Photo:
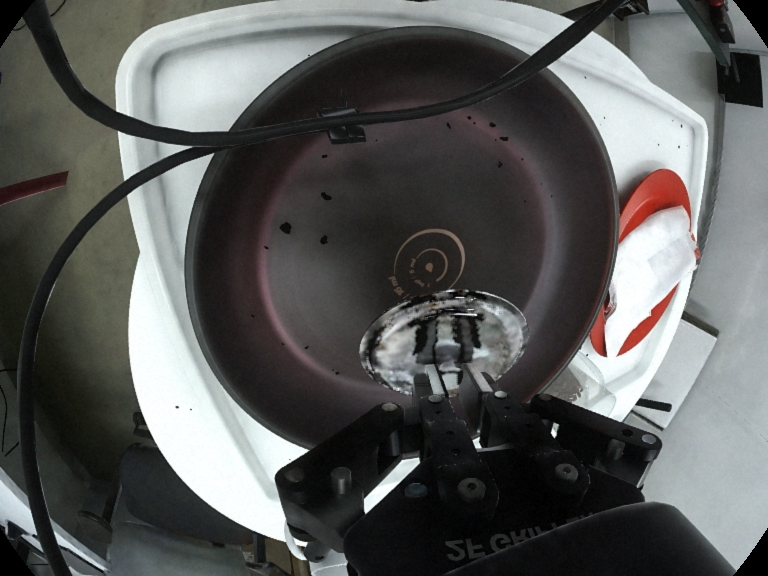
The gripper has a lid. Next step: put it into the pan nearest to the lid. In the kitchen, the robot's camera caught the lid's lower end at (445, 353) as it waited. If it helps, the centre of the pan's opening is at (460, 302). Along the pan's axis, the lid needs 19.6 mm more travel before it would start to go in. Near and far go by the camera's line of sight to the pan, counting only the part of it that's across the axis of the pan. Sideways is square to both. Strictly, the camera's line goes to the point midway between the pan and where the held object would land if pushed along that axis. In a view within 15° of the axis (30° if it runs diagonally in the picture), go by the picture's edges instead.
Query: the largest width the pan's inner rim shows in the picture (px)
446
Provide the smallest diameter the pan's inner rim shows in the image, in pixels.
393
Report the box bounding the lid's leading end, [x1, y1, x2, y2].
[359, 288, 528, 394]
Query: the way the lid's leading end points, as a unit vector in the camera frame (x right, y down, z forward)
[0.01, -0.66, 0.75]
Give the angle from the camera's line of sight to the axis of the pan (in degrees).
40
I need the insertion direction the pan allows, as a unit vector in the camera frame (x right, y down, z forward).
[-0.25, -0.41, 0.88]
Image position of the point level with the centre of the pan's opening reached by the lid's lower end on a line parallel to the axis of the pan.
(432, 334)
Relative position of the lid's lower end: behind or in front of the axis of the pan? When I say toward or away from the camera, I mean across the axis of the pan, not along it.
Behind
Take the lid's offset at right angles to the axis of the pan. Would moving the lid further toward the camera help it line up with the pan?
Yes
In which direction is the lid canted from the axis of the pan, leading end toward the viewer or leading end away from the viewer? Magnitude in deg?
4 degrees toward
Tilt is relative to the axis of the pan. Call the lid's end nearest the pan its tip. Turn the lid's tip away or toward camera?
away
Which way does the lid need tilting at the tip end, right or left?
Left
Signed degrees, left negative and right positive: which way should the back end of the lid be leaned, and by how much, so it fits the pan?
+22°
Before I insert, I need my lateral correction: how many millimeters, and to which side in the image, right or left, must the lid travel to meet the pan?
26 mm, right
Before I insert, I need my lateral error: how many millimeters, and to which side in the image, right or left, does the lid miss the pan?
26 mm, left
